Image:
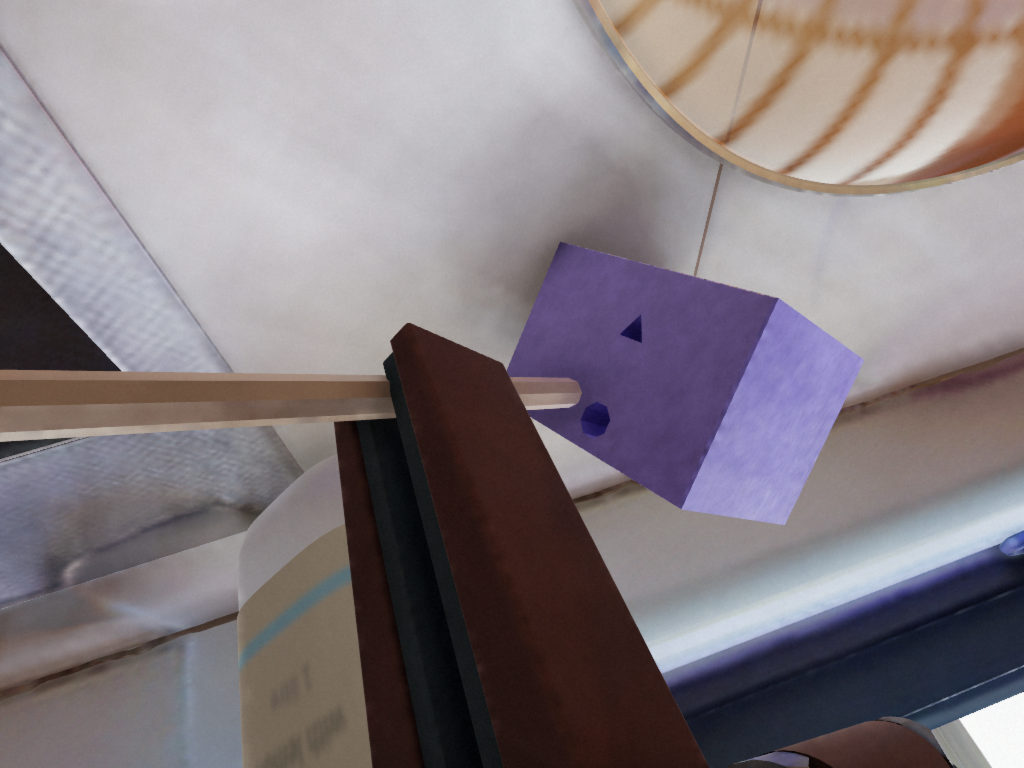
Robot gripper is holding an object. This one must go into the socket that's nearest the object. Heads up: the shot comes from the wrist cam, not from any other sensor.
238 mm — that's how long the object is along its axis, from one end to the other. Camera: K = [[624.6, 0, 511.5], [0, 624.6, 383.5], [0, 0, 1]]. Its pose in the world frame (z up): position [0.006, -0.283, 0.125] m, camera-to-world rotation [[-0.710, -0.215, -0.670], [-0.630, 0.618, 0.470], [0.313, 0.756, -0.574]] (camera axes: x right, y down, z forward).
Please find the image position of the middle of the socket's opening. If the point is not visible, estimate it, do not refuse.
(595, 420)
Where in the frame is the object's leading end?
(568, 392)
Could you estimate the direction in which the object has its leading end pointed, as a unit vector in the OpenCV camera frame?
[0.53, 0.00, 0.85]
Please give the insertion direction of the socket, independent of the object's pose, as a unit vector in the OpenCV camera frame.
[0.71, 0.21, 0.67]
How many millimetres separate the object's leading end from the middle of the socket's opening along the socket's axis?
11.6 mm
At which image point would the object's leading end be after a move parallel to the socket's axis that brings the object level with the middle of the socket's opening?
(599, 402)
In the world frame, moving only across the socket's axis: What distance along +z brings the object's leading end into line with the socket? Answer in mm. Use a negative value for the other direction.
+2.9
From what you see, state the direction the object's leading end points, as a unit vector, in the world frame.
[-0.95, 0.06, -0.32]
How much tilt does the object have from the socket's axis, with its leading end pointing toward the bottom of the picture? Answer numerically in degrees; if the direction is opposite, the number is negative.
-8.8
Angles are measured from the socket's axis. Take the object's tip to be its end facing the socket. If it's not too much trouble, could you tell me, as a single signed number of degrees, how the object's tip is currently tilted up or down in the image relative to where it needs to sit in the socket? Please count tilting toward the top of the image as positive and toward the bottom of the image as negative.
+8.8°
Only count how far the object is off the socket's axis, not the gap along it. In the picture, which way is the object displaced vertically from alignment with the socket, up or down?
Up
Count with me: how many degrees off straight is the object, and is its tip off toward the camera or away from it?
16.9 degrees, away from the camera.
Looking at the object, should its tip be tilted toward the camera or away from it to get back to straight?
toward
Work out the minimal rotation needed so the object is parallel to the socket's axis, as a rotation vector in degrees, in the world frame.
[0, 19, 4]
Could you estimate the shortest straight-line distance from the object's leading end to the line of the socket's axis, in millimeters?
4.4 mm
